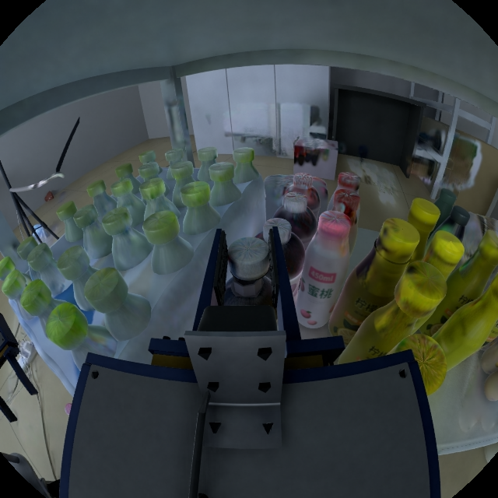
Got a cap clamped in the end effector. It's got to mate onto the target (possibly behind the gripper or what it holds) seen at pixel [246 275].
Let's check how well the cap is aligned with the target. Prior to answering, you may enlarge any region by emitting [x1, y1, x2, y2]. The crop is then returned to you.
[180, 230, 280, 330]
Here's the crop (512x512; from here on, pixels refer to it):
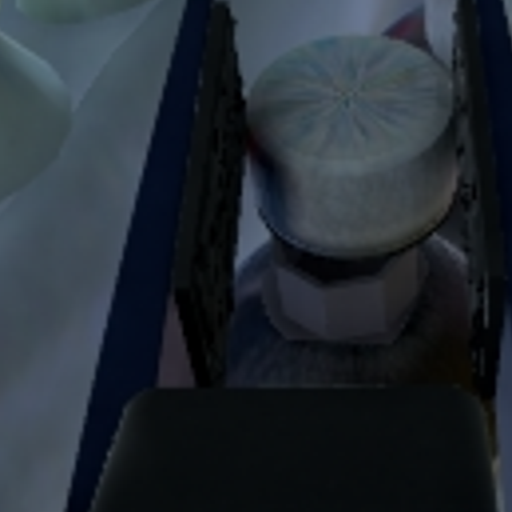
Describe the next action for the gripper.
Move the cap 3.2 mm left and 9.8 mm farther from the camera. Then push it straight on.
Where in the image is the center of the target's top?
[341, 230]
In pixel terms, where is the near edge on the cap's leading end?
[364, 262]
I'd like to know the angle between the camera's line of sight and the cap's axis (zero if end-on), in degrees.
43.8°
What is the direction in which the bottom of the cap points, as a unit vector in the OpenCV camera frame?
[0.07, 0.74, 0.67]
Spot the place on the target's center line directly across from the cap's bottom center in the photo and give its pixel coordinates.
[331, 142]
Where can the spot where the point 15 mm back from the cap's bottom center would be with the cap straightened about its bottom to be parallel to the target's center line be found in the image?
[349, 113]
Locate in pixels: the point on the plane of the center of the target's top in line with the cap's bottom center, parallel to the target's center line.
[363, 272]
